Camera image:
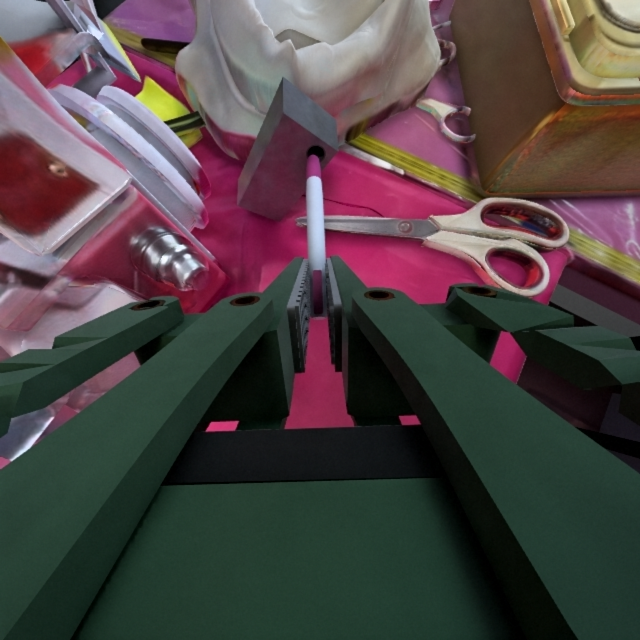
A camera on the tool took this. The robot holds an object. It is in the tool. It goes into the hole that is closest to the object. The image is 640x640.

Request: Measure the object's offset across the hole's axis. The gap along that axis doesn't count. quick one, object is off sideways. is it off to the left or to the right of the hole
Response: to the left
